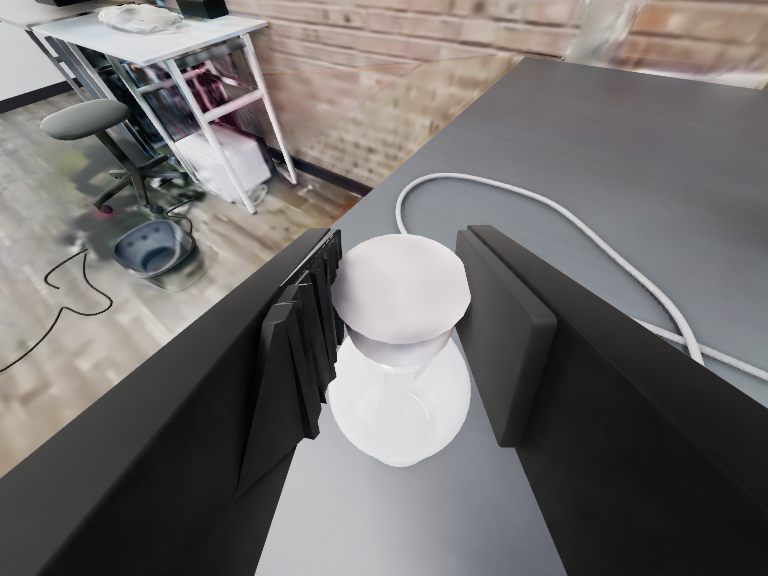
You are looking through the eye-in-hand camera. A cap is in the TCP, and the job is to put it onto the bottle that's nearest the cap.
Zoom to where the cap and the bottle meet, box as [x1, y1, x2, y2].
[320, 220, 490, 390]
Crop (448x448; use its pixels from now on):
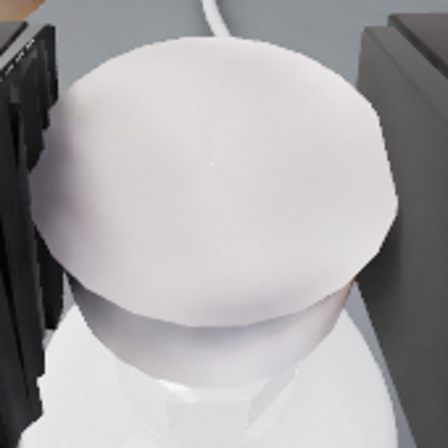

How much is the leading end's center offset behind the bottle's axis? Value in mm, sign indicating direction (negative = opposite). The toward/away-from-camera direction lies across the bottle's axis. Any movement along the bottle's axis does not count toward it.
-0.4

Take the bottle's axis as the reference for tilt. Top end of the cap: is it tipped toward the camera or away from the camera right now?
away
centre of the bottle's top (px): [205, 307]
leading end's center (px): [208, 252]
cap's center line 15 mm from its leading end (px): [210, 168]
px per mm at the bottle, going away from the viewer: 7.1
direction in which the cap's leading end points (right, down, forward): [0.03, 0.62, 0.79]
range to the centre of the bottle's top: 9.4 cm
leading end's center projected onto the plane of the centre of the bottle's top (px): [208, 309]
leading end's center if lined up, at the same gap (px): [204, 250]
